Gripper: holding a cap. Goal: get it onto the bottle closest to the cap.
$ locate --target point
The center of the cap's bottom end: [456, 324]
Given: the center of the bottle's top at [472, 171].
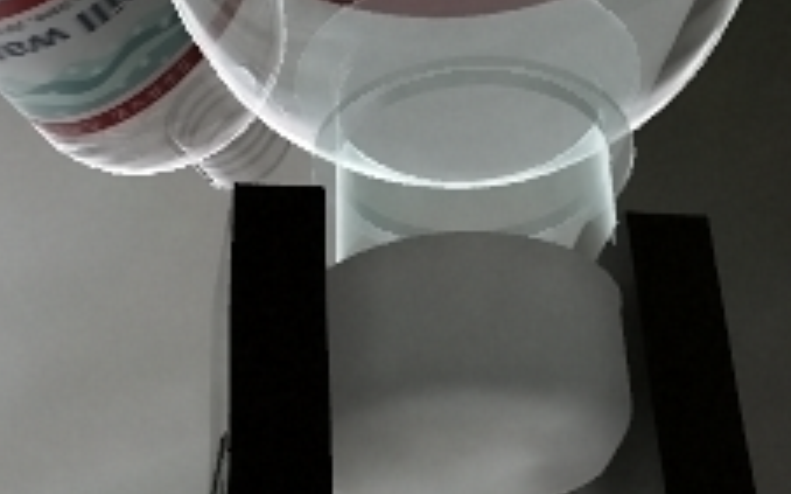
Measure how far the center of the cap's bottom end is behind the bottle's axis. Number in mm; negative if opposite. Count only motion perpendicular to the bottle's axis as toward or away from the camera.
+0.4
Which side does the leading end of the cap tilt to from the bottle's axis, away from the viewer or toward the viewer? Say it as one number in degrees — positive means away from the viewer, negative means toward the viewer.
0
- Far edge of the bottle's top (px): [477, 258]
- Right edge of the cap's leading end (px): [624, 313]
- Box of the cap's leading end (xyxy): [289, 231, 622, 403]
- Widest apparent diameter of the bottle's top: 324 px
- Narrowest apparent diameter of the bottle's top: 189 px
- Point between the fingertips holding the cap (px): [451, 253]
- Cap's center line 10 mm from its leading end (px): [464, 434]
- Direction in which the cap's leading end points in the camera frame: [-0.05, -0.80, 0.59]
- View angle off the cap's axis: 60 degrees
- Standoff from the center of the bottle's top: 15.2 mm
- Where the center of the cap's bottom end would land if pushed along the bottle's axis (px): [448, 175]
